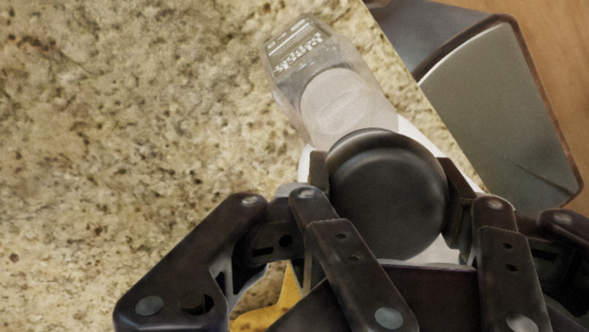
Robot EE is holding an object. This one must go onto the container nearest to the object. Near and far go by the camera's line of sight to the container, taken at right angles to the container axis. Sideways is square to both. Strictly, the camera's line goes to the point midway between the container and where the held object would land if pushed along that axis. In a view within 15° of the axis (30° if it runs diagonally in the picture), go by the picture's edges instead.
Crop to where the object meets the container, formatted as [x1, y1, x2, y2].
[210, 40, 500, 330]
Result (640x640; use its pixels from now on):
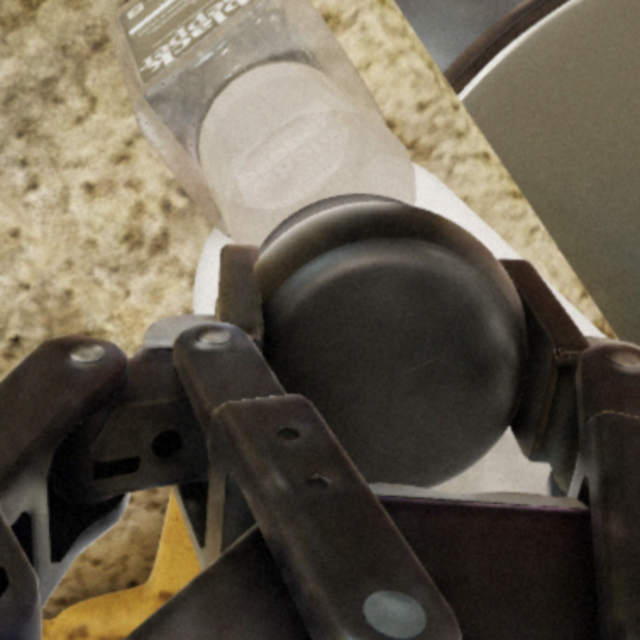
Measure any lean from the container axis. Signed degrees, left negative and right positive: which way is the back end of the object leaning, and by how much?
-2°
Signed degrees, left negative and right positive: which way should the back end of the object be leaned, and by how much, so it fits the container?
+2°
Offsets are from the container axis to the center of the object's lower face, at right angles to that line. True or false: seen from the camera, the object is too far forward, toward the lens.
False
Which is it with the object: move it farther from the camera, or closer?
Move it closer to the camera, 17 mm.
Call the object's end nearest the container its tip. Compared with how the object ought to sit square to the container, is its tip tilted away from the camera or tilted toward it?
Away from the camera
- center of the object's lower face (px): (354,303)
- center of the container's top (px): (323,204)
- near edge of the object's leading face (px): (293,212)
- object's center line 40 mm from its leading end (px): (384,372)
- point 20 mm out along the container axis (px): (351,243)
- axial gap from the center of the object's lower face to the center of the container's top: 12 mm
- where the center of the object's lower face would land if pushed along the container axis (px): (337,277)
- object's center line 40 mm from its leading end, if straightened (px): (425,415)
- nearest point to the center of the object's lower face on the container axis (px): (340,227)
